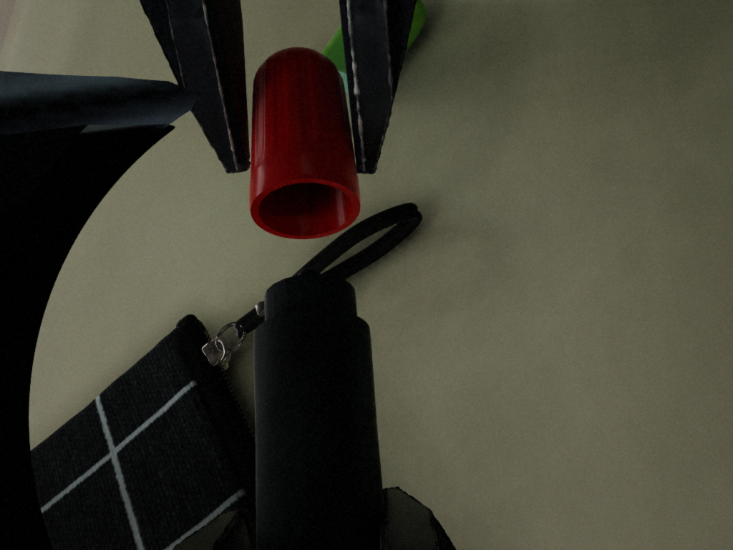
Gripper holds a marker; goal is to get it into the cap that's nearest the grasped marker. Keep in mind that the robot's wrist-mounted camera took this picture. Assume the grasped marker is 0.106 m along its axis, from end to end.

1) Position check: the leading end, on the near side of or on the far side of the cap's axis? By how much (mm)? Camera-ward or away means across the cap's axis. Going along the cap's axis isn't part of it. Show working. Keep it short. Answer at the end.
Leading end at [308, 269], cap at [305, 210]
Gap along the axis ≈ 11.0 mm
Pushed straight in, it lands at [305, 215]
Its miss has a component of 5.0 px to the far side
Scale that way ≈ 3.15 px/mm
Offset = 5.0 / 3.15 = 1.6 mm
Answer: far side, 1.6 mm
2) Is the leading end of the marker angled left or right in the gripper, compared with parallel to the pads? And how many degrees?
right, 1°
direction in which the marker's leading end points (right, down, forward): [-0.08, -0.88, 0.48]
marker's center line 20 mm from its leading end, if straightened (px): [315, 379]
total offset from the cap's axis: 1.6 mm
